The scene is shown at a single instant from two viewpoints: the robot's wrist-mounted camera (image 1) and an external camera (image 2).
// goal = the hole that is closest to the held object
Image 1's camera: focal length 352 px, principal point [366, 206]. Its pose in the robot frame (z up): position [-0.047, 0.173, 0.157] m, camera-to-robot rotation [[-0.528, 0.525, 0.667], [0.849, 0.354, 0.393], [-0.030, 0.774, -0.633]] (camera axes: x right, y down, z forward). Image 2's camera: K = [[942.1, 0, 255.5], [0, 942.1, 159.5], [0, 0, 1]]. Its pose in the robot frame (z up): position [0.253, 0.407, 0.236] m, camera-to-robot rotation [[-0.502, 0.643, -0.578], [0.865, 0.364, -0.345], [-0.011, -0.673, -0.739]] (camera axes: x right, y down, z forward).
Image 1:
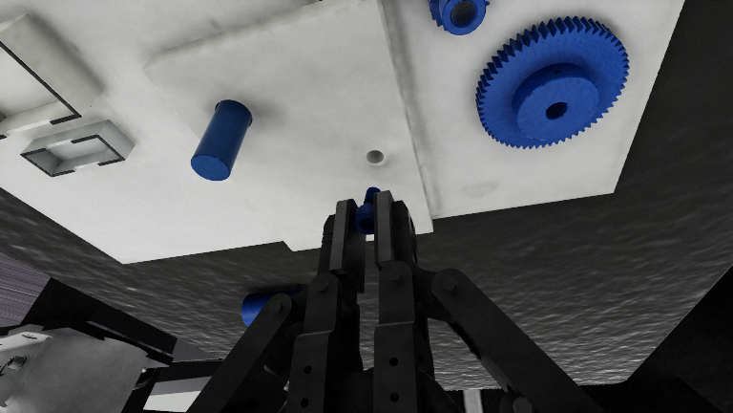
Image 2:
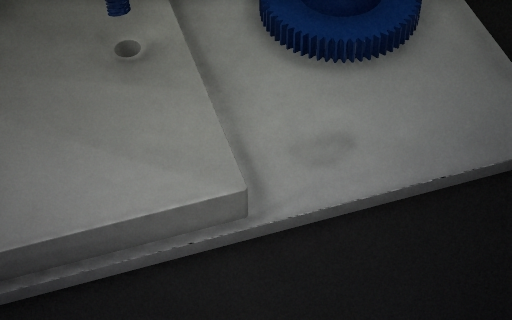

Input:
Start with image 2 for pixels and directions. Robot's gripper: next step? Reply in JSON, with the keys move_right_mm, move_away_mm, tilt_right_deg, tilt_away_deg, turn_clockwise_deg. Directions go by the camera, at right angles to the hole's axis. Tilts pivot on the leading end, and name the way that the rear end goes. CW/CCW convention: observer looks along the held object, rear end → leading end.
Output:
{"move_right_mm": 0.9, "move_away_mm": 5.3, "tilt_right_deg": 3, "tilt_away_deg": -18, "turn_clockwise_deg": 0}
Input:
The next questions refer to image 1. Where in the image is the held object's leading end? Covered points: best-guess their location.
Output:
[374, 193]
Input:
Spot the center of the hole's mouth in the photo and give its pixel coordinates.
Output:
[374, 157]
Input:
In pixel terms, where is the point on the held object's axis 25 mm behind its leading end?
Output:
[367, 222]
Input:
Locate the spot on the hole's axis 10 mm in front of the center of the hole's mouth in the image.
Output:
[374, 170]
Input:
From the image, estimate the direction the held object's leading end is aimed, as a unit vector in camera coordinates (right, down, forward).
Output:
[0.13, -0.55, 0.83]
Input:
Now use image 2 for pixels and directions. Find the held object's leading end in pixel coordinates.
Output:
[119, 12]
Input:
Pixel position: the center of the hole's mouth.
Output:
[127, 48]
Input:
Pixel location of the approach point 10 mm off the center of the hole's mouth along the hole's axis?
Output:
[124, 25]
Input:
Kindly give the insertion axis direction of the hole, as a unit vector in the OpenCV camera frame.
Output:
[0.01, 0.67, 0.74]
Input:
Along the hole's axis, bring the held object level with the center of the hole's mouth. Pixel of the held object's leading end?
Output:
[126, 58]
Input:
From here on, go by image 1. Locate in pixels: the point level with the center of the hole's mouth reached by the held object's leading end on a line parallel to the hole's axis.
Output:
[374, 164]
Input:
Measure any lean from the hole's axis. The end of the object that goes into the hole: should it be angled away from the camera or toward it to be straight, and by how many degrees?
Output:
Toward the camera, 17.2°
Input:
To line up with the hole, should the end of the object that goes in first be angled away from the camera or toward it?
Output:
toward
